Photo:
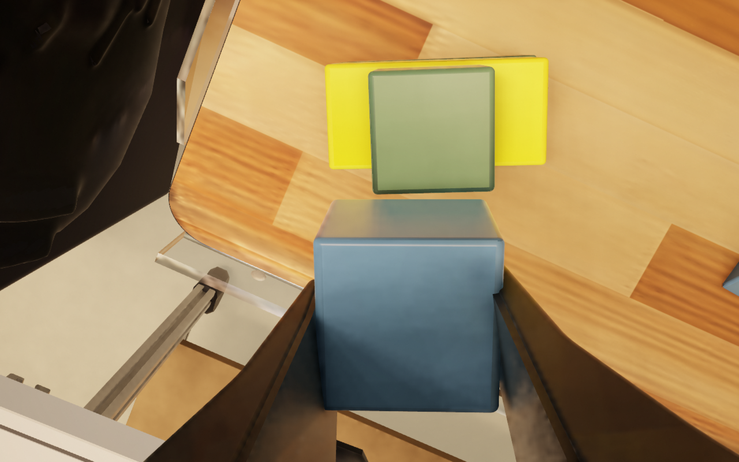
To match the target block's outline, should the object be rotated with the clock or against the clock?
against
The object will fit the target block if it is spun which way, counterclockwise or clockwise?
counterclockwise
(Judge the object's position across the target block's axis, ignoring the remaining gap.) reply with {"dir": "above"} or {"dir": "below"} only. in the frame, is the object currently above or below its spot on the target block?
{"dir": "below"}
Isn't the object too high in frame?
No
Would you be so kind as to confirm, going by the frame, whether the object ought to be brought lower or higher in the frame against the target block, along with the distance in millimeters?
Higher, 23.0 mm
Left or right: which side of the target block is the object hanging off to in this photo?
left
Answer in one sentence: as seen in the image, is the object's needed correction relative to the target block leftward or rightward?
Its needed correction is rightward.
